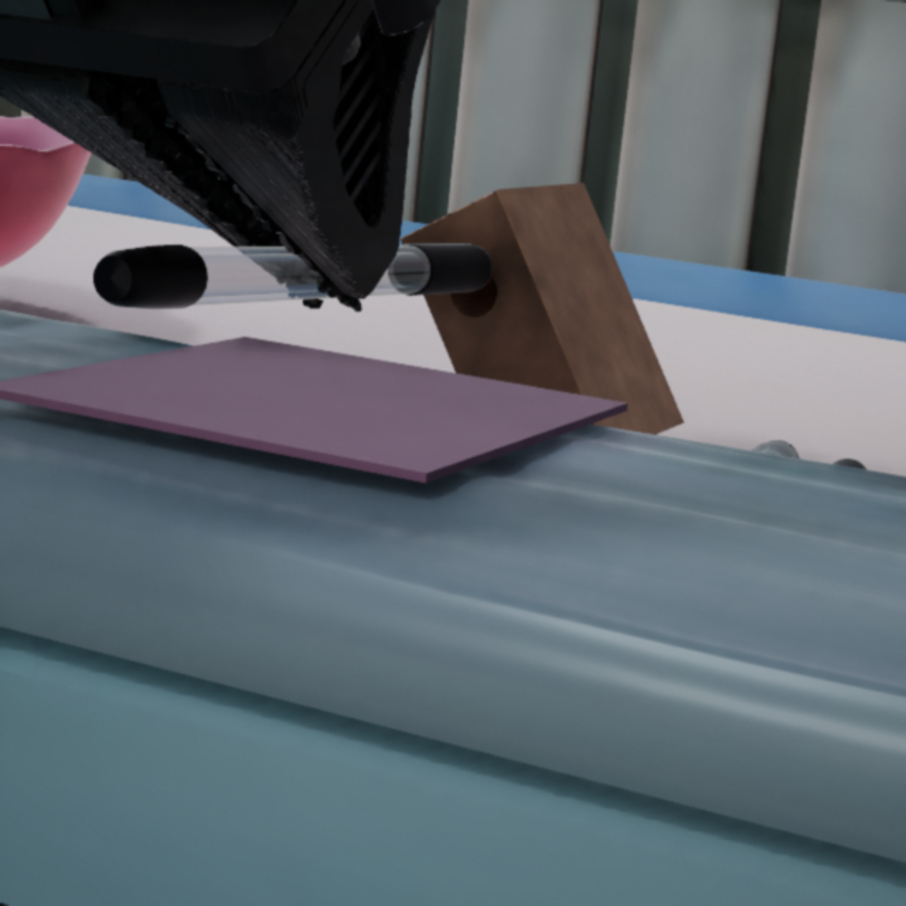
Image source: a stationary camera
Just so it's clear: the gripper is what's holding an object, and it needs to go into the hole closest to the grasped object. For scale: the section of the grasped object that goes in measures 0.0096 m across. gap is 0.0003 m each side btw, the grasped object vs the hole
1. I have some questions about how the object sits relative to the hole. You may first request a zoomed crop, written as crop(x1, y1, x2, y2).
crop(350, 170, 530, 350)
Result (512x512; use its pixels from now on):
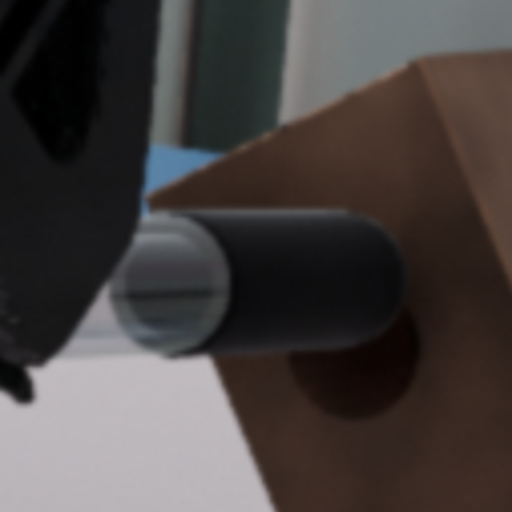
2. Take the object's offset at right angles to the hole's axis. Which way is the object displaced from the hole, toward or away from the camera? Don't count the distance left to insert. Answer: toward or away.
toward
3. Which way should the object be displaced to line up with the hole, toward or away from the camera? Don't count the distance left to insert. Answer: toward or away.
away
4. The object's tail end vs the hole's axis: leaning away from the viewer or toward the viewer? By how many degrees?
1° toward
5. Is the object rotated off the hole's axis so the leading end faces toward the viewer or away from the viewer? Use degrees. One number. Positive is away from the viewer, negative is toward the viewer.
+1
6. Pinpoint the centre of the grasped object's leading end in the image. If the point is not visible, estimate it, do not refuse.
(354, 278)
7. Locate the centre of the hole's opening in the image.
(352, 347)
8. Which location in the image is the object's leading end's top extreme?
(345, 213)
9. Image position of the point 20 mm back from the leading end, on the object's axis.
(227, 282)
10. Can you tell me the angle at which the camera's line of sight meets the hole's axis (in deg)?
26
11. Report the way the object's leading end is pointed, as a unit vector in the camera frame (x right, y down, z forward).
[0.43, -0.09, 0.90]
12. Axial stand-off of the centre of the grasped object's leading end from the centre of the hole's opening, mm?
1.1 mm
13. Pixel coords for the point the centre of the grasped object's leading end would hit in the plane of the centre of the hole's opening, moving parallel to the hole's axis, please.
(361, 277)
